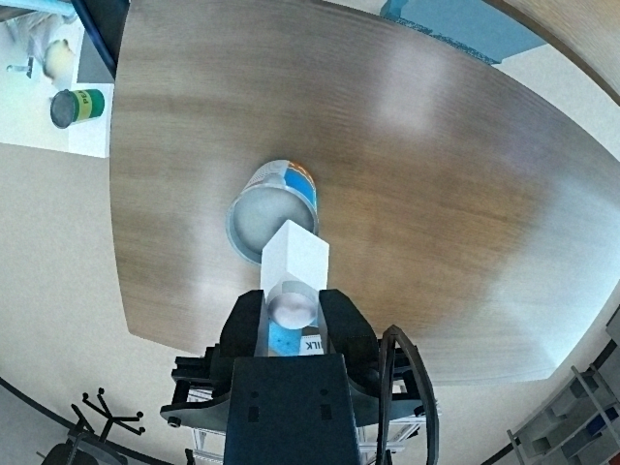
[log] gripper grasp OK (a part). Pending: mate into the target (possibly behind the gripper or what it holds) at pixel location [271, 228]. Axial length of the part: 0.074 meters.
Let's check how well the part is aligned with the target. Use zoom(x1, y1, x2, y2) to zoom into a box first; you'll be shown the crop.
zoom(200, 140, 440, 380)
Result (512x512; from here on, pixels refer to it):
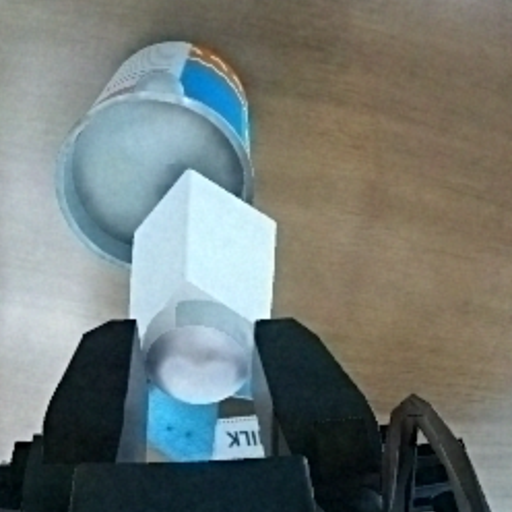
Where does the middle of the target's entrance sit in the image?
(152, 189)
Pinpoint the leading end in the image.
(205, 229)
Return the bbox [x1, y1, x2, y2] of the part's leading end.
[133, 162, 279, 290]
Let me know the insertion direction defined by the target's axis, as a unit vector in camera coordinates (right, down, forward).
[0.00, -0.43, 0.90]
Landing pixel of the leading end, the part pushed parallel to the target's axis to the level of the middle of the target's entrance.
(206, 227)
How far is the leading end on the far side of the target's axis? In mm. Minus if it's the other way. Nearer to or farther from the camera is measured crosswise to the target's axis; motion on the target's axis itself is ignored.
+10.4
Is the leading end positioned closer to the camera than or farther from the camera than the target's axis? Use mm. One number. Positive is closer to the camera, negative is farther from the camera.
-10.4
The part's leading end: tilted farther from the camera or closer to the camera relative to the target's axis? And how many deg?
farther, 0.6°
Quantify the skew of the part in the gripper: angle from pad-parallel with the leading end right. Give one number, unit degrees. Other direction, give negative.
+3.6
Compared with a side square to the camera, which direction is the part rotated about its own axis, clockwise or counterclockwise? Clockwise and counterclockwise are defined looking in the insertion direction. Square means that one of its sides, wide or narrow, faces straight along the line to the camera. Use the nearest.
clockwise
